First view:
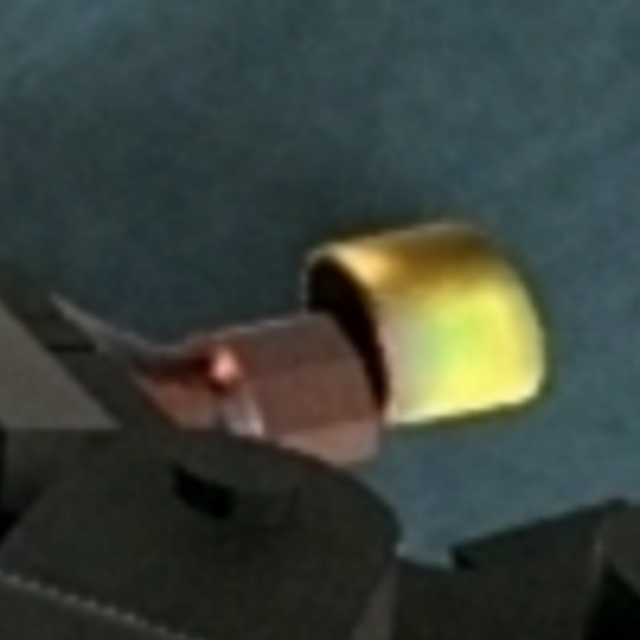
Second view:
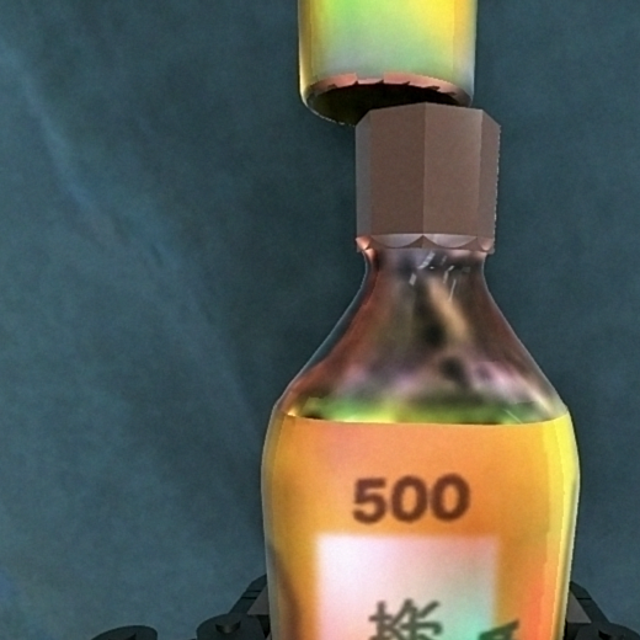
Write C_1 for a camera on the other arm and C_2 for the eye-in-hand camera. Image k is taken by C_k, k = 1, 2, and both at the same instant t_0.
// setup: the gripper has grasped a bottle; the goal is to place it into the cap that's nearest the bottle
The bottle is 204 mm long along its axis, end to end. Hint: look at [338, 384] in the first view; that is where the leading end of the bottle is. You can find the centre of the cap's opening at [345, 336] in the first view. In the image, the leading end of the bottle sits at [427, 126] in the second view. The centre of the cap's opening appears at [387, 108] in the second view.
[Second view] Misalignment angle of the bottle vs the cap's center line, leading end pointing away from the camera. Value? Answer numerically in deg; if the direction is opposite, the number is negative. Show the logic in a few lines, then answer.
Leading end at [427, 126]
50 mm back along its center line: [422, 384]
If it were straight, that would be at [420, 384]
The difference has a component of 0.3 px closer to the camera
At about 0.83 px/mm, that's 0.3 / 0.83 = 0.4 mm
Its rear end leans asin(0.4 / 50) = 0° that way
Answer: 0

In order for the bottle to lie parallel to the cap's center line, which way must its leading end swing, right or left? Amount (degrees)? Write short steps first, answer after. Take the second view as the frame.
Leading end at [427, 126]
50 mm back along its center line: [422, 384]
If it were straight, that would be at [420, 384]
The difference has a component of 1.1 px right
At about 4.6 px/mm, that's 1.1 / 4.6 = 0.2 mm
Its rear end leans asin(0.2 / 50) = 0° that way
Answer: 0°

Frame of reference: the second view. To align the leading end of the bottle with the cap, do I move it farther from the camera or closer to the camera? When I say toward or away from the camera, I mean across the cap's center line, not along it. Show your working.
The second view: leading end at [427, 126], cap at [387, 108]
The first view: leading end at [338, 384], cap at [345, 336]
Let g be the gap along the axis, d the offset away from the second view's camera, and s the offset to the right in the second view
s ≈ 7.8 mm
In the second view it looks 2.6 mm out along the axis: 0.96 g + 0.26 d - 0.01 s = 2.6
In the first view it looks 8.0 mm across the axis (down is positive): -0.52 d + 0.85 s = 8.0
Solving: g = 3.5 mm, d = -2.6 mm
Answer: Farther

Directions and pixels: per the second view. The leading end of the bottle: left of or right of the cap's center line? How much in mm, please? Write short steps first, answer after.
Leading end at [427, 126], cap at [387, 108]
Gap along the axis ≈ 3.5 mm
Pushed straight in, it lands at [427, 105]
Its miss has a component of 40.4 px right
Scale that way ≈ 5.2 px/mm
Offset = 40.4 / 5.2 = 7.8 mm
Answer: Right, 7.8 mm
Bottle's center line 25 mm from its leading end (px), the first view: [203, 411]
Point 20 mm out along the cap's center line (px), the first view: [237, 357]
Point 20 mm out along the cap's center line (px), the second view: [386, 219]
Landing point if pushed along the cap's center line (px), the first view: [357, 380]
